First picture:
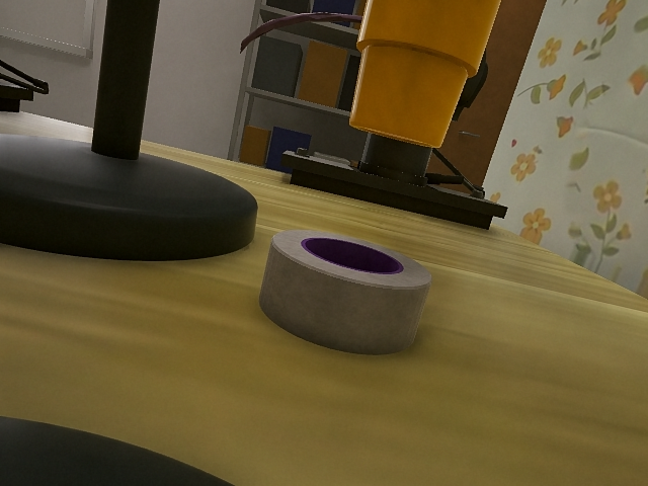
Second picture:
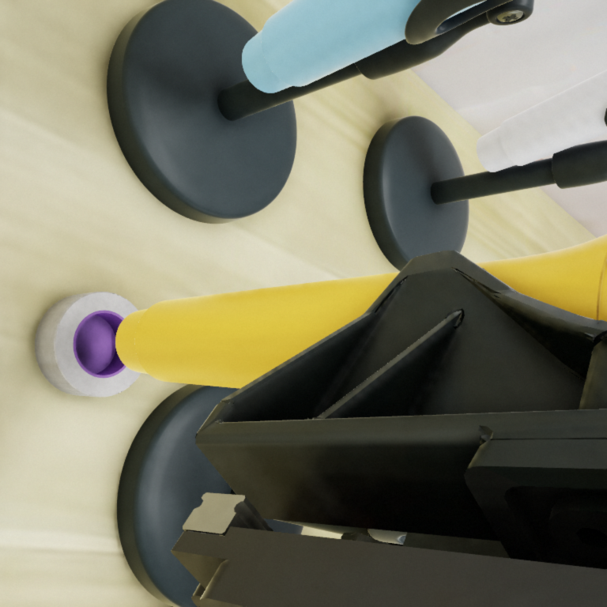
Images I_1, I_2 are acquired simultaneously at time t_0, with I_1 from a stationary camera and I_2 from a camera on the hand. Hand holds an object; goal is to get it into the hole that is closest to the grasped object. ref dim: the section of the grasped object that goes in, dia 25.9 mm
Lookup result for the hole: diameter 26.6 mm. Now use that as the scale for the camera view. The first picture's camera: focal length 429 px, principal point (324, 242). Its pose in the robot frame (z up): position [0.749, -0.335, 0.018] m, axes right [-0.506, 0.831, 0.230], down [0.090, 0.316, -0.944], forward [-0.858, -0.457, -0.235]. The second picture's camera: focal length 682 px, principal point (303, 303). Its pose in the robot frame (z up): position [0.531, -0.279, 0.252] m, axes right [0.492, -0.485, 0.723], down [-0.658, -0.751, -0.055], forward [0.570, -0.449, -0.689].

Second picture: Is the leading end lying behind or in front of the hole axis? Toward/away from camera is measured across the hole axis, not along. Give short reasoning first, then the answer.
The second picture: leading end at (142, 341), hole at (104, 344)
The first picture: leading end at (393, 136), hole at (352, 254)
Let g be the gap along the axis, d the offset away from the second picture's camera, and s the offset downward in the second picture
s ≈ -0.6 mm
In the second picture it looks 14.2 mm out along the axis: 0.5 g + 0.87 d = 14.2
In the first picture it looks 32.1 mm out along the axis: 0.97 g - 0.1 d + 0.22 s = 32.1
Solving: g = 33.0 mm, d = -2.6 mm
Answer: in front
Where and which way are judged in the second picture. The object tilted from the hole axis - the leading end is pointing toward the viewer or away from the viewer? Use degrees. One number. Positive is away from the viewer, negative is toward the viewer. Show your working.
If it were straight, the object would be seen about 33° from end-on
It's seen about 32° from end-on
Its rear end leans 33 - 32 = 1° toward the viewer, so its leading end points away from the viewer
Answer: 1
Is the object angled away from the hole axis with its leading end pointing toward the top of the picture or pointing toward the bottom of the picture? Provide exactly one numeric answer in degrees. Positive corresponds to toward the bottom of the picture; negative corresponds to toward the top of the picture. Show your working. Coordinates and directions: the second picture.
Leading end at (142, 341)
50 mm back along its center line: (222, 339)
If it were straight, that would be at (224, 338)
The difference has a component of 1.0 px toward the bottom of the picture
At about 2.94 px/mm, that's 1.0 / 2.94 = 0.3 mm
Its rear end leans asin(0.3 / 50) = 0° that way
Answer: 0
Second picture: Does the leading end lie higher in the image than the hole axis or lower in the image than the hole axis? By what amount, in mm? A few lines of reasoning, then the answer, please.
Leading end at (142, 341), hole at (104, 344)
Gap along the axis ≈ 32.9 mm
Pushed straight in, it lands at (98, 342)
Its miss has a component of 1.5 px toward the top of the picture
Scale that way ≈ 2.35 px/mm
Offset = 1.5 / 2.35 = 0.6 mm
Answer: higher, 0.6 mm
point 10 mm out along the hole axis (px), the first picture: (361, 219)
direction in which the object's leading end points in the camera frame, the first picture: [-0.24, 0.94, 0.22]
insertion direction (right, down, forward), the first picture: [-0.23, 0.94, 0.23]
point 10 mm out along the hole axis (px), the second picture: (117, 343)
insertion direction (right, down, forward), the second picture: [-0.72, 0.06, 0.69]
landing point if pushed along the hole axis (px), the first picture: (361, 256)
